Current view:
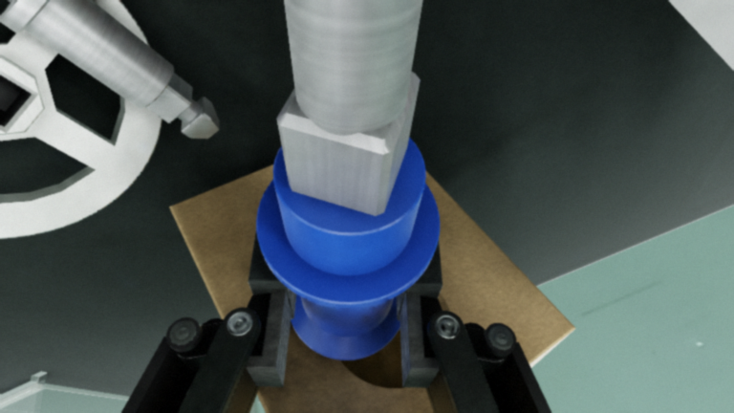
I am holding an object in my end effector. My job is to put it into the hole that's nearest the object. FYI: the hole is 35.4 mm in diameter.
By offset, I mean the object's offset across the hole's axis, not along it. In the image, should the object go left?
No
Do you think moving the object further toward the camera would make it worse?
No
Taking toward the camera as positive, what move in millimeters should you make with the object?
1.8 mm
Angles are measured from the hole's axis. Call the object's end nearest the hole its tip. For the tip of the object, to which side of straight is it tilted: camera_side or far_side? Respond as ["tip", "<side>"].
["tip", "far_side"]
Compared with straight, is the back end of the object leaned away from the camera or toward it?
Toward the camera
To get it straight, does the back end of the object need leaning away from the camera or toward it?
Away from the camera
